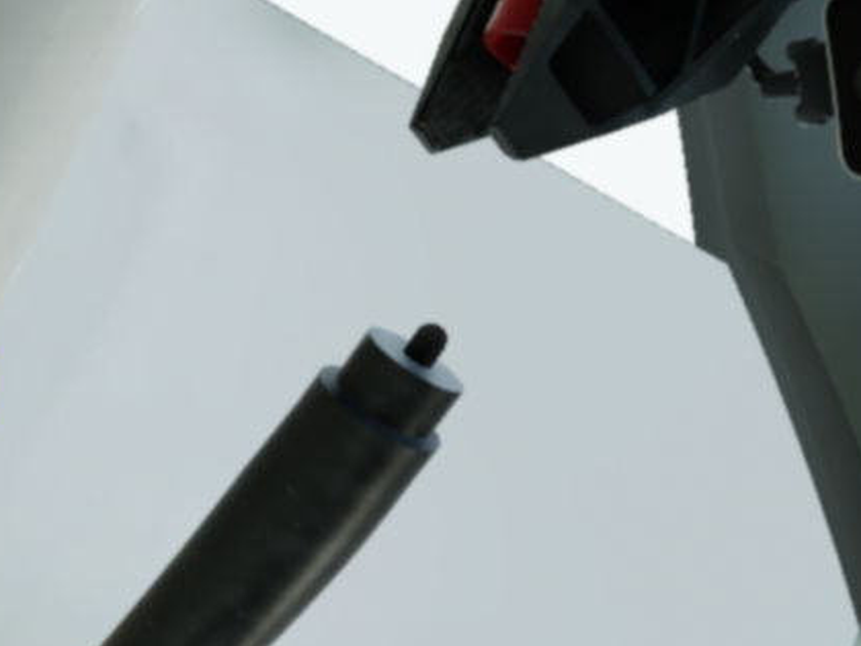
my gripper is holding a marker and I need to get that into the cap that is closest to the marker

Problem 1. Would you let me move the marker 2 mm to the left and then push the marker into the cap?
No. Tilt the marker's rear end 7 deg to the right and 7 deg nearer to the camera, pivoting on its leading end. Then make that move, and slide it straight in.
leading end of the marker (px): (440, 325)
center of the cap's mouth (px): (546, 64)
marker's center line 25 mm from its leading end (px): (328, 477)
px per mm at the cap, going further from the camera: 2.4
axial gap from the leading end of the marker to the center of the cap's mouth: 36 mm
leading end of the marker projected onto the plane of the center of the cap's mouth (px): (561, 69)
